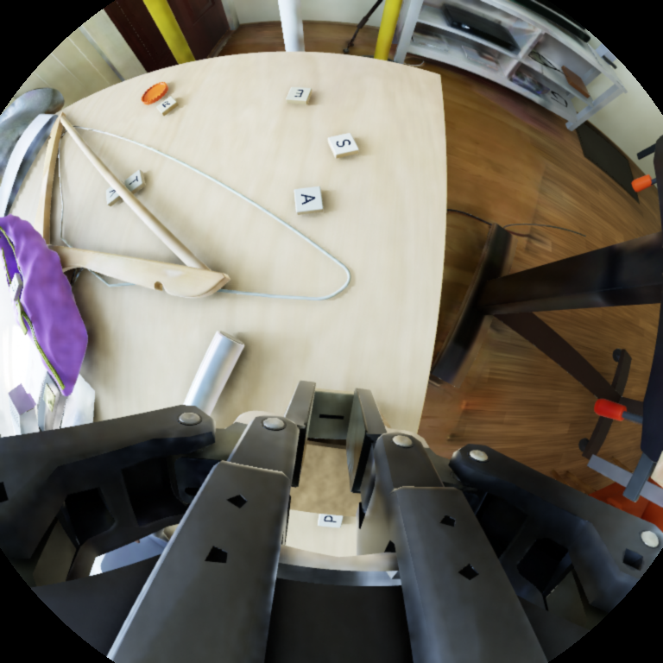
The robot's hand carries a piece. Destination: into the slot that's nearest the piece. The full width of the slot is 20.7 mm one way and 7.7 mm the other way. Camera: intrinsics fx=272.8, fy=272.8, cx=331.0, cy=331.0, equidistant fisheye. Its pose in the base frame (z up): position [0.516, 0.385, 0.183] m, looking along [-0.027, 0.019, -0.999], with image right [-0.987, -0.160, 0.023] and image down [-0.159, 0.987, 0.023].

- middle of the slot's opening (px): (331, 440)
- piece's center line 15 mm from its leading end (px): (332, 400)
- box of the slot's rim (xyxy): [305, 432, 357, 447]
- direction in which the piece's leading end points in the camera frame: [-0.16, 0.99, 0.00]
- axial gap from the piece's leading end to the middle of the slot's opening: 2 mm
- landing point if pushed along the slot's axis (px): (325, 441)
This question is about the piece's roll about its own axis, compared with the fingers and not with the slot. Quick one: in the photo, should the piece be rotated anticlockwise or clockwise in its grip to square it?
It should be rotated clockwise in its grip.
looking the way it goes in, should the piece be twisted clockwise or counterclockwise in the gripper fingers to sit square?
clockwise
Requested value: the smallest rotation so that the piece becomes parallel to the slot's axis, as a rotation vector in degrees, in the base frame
[-1, 0, 0]
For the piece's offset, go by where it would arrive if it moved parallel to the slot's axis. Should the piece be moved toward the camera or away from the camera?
away from the camera
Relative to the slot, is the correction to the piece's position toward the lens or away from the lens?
Away from the lens
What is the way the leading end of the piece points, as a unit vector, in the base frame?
[0.00, 1.00, 0.02]
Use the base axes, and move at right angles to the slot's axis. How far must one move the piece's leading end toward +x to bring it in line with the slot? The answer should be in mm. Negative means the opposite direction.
-3
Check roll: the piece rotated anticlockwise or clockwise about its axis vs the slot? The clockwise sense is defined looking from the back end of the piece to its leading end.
anticlockwise
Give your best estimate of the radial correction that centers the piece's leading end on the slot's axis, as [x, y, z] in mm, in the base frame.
[-2.6, 0.0, -2.6]
